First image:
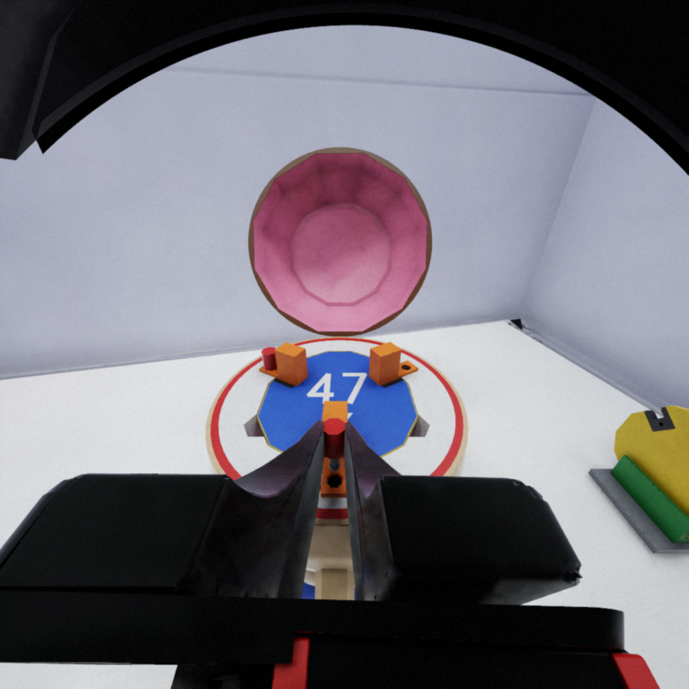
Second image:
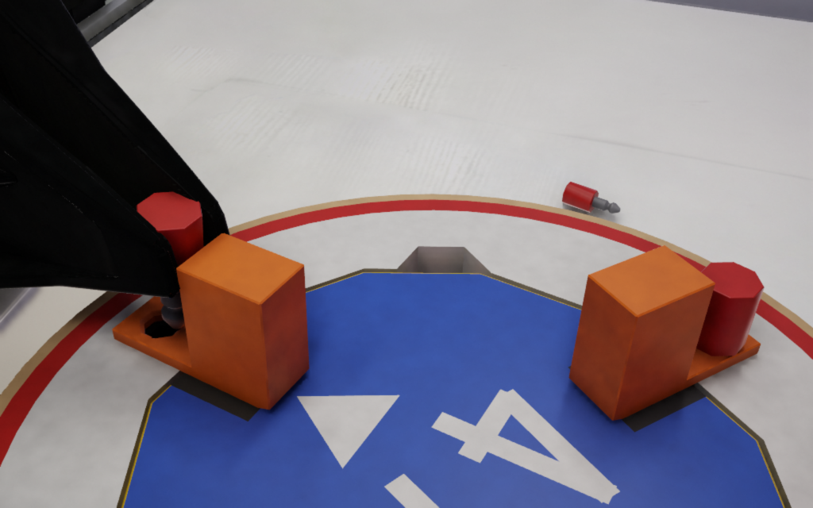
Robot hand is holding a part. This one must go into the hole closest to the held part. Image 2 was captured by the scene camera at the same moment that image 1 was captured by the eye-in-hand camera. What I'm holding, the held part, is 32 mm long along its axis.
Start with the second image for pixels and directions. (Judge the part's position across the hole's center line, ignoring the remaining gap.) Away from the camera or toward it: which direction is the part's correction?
Away from the camera.

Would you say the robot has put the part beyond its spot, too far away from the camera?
No

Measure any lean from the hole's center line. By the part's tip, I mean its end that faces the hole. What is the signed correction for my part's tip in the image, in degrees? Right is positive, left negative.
3.9°

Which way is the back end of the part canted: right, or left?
It's canted right.

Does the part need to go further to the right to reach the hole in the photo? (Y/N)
N

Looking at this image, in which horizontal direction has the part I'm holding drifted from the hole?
To the right.

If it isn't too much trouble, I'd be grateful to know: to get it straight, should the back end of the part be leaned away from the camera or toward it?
Away

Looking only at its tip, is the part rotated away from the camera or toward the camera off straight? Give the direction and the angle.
Away from the camera, 4.4°

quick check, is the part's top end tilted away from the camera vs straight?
no
